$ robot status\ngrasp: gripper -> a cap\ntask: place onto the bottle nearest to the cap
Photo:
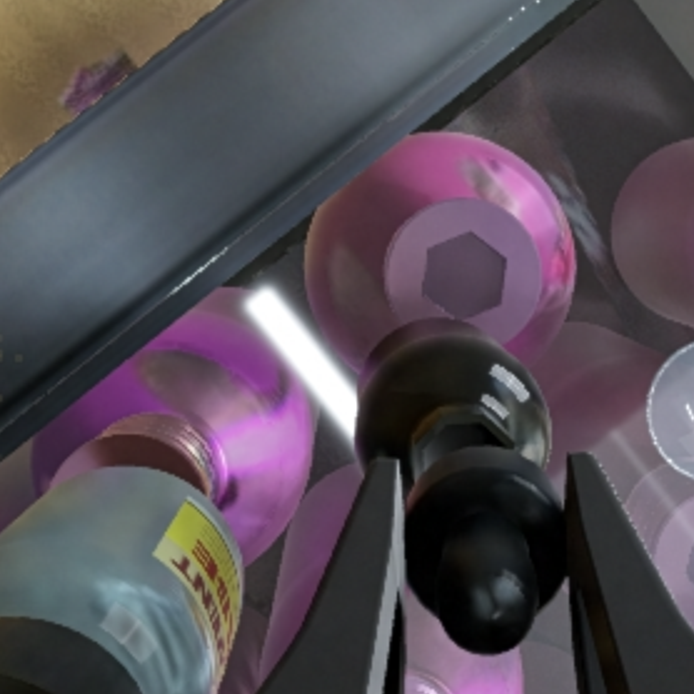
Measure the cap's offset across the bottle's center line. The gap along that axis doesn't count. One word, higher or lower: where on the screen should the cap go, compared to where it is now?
higher

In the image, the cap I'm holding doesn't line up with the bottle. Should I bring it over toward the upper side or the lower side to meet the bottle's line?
upper

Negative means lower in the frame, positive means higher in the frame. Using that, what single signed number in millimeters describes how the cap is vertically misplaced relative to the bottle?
-2.2 mm

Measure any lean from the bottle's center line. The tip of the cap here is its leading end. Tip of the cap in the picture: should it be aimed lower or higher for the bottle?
lower

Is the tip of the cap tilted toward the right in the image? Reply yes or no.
yes

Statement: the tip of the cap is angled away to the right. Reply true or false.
true
